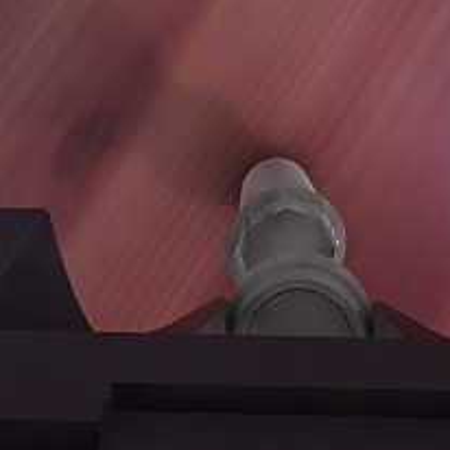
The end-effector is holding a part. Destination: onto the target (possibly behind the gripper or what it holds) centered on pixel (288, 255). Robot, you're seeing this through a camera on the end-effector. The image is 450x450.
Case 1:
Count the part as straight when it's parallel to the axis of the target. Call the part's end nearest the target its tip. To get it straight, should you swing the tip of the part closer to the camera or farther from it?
closer
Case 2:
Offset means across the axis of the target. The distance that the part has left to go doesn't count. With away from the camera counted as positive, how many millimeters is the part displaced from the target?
2 mm
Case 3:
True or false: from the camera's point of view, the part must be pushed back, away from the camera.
False
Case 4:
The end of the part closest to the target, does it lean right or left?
It leans right.
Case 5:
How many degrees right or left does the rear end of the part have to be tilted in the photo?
7° right.
